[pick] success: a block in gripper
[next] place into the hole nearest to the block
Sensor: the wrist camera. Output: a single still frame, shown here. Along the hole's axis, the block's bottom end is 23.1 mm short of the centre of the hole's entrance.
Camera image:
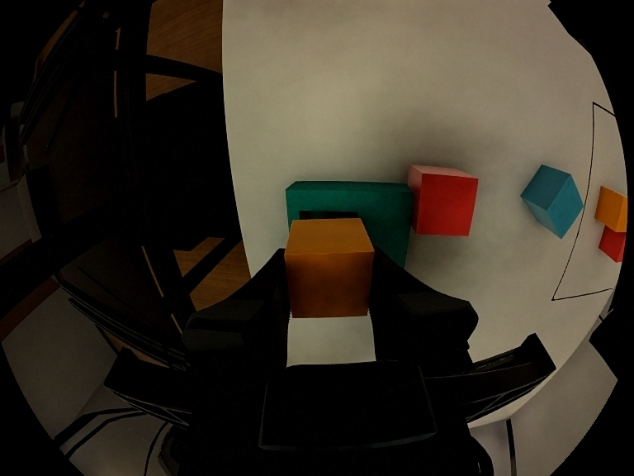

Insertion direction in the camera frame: [0.17, -0.43, 0.89]
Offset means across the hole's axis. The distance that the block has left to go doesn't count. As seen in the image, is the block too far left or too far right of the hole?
Too far right
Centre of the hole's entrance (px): [328, 237]
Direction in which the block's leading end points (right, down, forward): [0.01, -0.45, 0.90]
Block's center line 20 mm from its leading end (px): [328, 266]
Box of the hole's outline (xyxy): [298, 210, 357, 263]
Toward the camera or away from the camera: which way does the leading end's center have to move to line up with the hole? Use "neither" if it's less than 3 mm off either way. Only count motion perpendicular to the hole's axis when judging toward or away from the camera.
Away
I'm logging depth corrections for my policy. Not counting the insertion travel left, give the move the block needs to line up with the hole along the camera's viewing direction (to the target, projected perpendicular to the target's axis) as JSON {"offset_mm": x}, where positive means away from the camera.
{"offset_mm": 4}
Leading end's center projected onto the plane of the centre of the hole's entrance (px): [331, 233]
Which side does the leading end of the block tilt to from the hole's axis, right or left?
Left
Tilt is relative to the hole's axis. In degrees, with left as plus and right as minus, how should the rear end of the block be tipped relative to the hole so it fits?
+9°
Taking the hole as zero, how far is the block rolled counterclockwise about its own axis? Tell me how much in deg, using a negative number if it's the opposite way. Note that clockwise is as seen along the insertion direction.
0
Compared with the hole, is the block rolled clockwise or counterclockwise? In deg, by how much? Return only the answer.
0°
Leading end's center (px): [327, 248]
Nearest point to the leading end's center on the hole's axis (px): [323, 253]
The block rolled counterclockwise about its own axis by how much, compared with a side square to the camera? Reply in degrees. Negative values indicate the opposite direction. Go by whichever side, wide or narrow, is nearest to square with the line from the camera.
-2
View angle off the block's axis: 29°
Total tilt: 9°
